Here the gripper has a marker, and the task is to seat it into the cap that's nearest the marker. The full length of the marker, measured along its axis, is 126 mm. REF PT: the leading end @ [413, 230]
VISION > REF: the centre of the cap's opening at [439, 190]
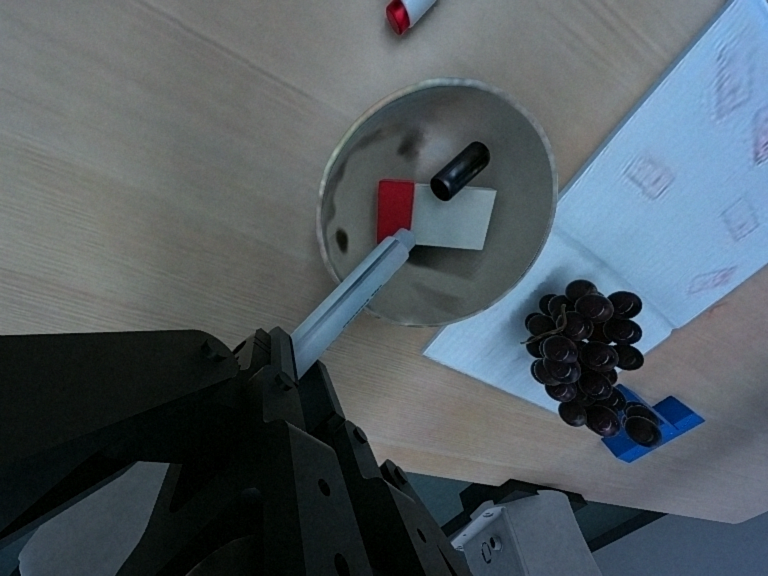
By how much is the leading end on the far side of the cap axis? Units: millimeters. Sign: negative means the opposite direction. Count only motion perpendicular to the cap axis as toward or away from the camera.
1.0
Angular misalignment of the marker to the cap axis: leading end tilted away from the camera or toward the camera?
Away
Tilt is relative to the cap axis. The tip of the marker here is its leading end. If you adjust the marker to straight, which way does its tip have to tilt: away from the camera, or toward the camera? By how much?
Toward the camera, 12 degrees
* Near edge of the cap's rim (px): [444, 185]
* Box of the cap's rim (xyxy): [430, 179, 449, 200]
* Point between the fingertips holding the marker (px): [283, 370]
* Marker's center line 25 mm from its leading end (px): [382, 263]
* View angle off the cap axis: 59 degrees
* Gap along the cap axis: 25.0 mm
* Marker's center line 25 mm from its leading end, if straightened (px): [378, 263]
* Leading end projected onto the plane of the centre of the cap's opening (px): [446, 200]
